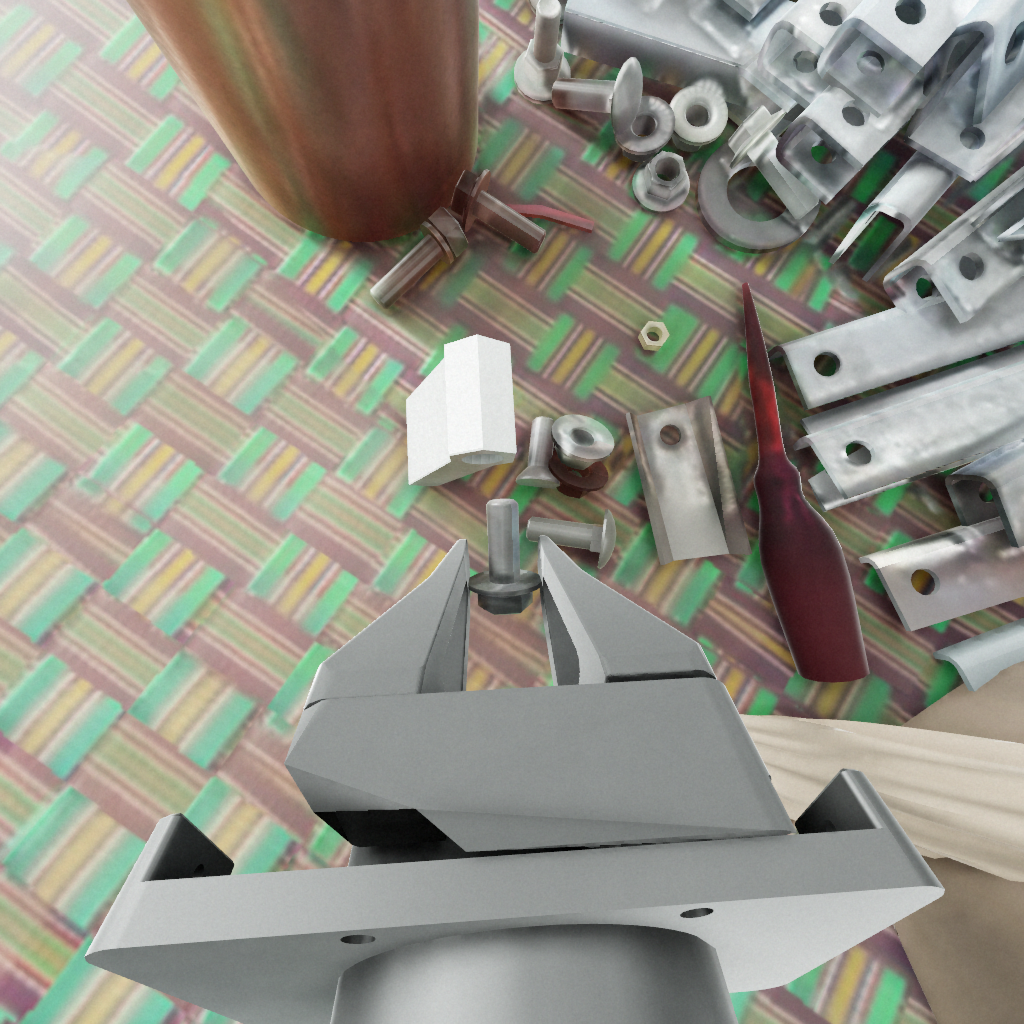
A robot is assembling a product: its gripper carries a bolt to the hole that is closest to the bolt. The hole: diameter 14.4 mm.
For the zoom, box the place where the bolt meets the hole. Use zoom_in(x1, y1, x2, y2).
zoom_in(370, 390, 610, 630)
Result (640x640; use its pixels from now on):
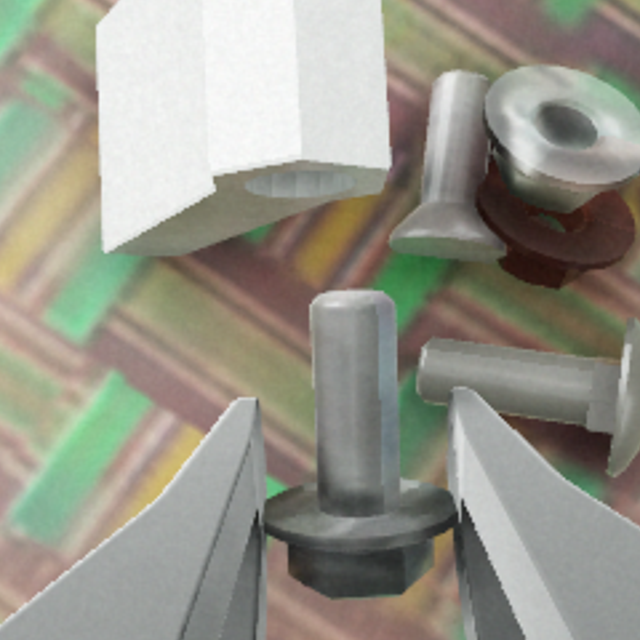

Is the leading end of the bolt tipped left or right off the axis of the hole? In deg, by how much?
Right, 1°

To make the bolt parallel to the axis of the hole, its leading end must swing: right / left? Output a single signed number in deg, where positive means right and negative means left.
-1

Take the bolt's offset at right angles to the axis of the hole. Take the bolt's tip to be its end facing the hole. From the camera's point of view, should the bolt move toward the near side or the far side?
Toward the far side.

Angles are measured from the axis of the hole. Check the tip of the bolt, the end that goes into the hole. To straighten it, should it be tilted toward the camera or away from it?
Away from it

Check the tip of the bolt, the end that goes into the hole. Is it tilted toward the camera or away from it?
Toward the camera

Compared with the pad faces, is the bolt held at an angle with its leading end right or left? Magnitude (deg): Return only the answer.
0°

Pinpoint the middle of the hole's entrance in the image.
(300, 184)

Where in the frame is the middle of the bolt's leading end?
(352, 294)

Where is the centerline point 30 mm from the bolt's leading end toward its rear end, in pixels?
(360, 532)

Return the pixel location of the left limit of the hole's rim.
(243, 187)

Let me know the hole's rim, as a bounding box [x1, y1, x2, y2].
[244, 170, 356, 197]

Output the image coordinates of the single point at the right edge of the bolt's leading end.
(395, 292)

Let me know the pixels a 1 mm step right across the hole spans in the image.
7.9

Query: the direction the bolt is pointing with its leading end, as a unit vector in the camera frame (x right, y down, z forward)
[-0.03, -0.99, -0.15]

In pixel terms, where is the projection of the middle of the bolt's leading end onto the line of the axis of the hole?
(306, 302)

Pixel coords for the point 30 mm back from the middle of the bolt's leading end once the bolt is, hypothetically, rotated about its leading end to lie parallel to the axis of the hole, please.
(366, 544)

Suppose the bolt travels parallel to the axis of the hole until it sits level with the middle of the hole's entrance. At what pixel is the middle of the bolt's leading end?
(345, 173)
